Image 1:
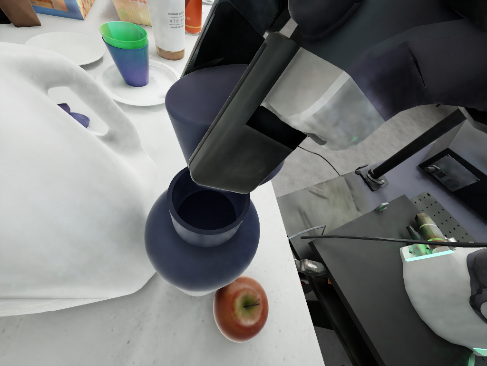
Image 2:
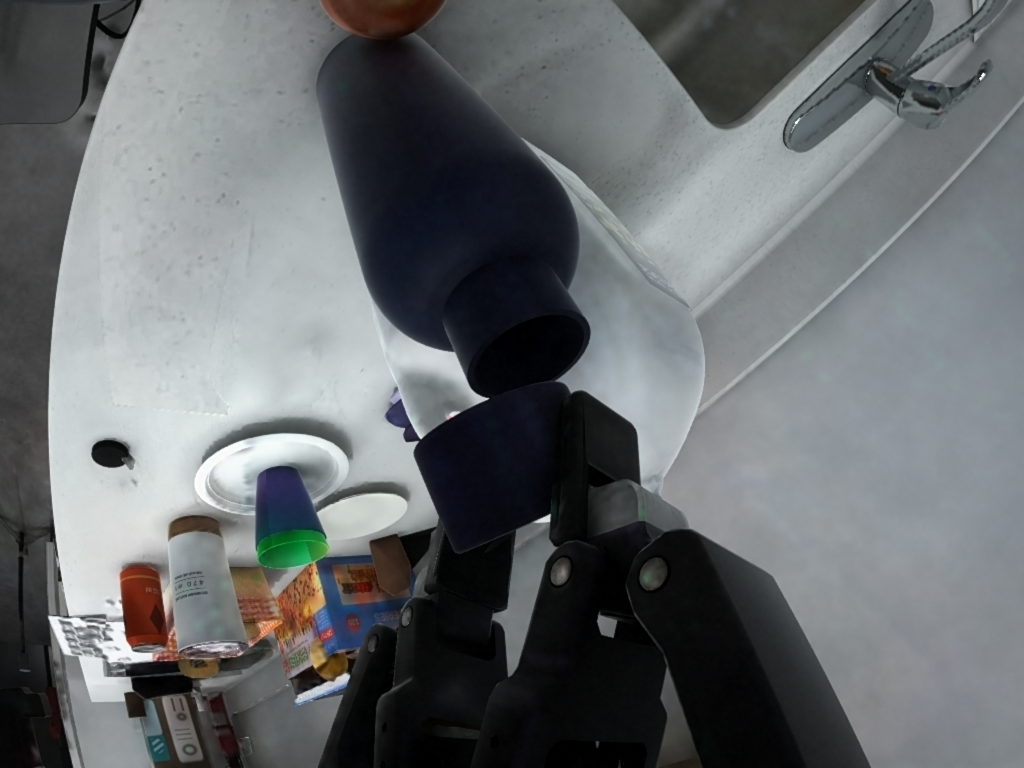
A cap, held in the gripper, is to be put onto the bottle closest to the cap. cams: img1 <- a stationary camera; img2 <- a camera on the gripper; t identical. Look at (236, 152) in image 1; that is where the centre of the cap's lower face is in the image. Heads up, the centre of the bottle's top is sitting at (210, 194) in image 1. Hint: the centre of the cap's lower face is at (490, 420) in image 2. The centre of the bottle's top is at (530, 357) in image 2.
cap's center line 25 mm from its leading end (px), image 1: (231, 96)
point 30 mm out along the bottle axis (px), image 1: (217, 149)
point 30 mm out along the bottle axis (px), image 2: (580, 450)
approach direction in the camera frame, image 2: [-0.38, -0.77, 0.51]
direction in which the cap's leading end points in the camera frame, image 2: [-0.41, -0.87, 0.27]
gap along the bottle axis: 13.3 mm
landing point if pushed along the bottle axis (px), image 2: (472, 380)
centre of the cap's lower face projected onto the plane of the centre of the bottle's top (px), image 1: (231, 170)
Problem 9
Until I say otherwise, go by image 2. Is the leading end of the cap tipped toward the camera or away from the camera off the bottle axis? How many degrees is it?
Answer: toward, 15°
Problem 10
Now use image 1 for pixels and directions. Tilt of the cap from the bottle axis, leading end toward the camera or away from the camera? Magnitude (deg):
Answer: toward, 5°
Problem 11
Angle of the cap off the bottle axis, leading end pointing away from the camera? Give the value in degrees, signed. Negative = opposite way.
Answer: -5
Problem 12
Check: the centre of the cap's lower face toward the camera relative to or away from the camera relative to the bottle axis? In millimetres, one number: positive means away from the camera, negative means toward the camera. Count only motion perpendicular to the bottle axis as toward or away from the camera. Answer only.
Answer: 15.4
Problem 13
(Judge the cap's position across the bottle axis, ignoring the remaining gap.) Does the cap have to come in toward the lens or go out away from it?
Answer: in
